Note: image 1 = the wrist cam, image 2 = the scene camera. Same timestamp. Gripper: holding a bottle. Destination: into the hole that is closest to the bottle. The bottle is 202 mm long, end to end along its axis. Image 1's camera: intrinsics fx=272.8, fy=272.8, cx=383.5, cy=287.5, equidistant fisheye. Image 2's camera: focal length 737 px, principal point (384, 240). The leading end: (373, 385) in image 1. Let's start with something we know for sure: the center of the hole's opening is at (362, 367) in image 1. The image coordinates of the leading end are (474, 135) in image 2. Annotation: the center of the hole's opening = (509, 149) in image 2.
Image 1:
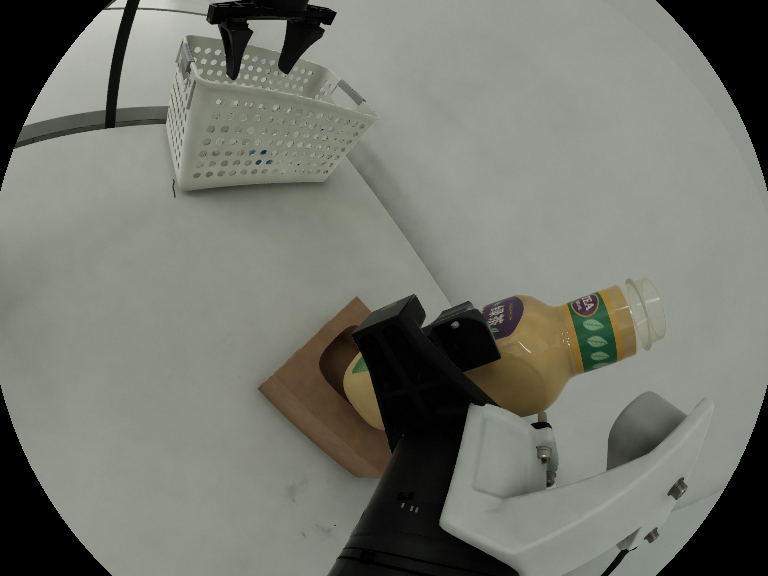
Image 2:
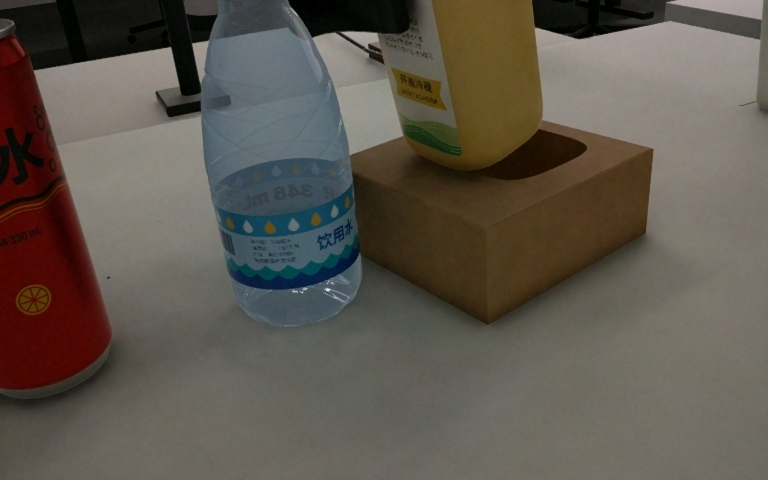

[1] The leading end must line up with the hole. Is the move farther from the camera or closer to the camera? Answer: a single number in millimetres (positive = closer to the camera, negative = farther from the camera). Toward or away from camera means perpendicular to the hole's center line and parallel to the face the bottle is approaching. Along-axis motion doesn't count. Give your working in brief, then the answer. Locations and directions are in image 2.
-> Image 2: leading end at (474, 135), hole at (509, 149)
Image 1: leading end at (373, 385), hole at (362, 367)
Let g be the gap along the axis, d the offset away from image 2's camera, and s the offset to the right in image 2
s ≈ -17.9 mm
In image 2 it looks 7.8 mm out along the axis: 0.93 g + 0.36 d + 0.01 s = 7.8
In image 1 it looks 1.3 mm out along the axis: 0.61 g - 0.71 d + 0.34 s = 1.3
Solving: g = 9.5 mm, d = -2.3 mm
So: -2.3

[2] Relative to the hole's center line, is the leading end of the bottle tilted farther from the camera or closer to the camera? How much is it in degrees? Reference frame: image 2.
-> farther, 12 deg

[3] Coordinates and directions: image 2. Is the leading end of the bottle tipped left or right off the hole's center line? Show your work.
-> Leading end at (474, 135)
50 mm back along its center line: (458, 47)
If it were straight, that would be at (471, 38)
The difference has a component of 13.1 px left
At about 2.08 px/mm, that's 13.1 / 2.08 = 6.3 mm
Its tail end leans asin(6.3 / 50) = 7° that way, so its leading end points right
So: right
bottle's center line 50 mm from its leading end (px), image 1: (427, 376)
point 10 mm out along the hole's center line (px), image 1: (368, 364)
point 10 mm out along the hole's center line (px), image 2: (509, 131)
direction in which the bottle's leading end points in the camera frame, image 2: [0.23, 0.76, 0.61]
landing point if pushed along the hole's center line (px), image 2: (474, 152)
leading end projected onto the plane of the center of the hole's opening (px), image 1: (367, 388)

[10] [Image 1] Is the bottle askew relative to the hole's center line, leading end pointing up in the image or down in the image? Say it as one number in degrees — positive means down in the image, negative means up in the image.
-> -11

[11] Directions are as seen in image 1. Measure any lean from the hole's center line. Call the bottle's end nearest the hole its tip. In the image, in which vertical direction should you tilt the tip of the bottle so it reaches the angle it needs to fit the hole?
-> Down

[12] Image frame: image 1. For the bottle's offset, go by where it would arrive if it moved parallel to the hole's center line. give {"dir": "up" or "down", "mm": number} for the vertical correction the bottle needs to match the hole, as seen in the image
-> {"dir": "up", "mm": 17.5}

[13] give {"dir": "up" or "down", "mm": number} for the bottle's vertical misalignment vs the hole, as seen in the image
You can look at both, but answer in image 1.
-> {"dir": "down", "mm": 17.5}
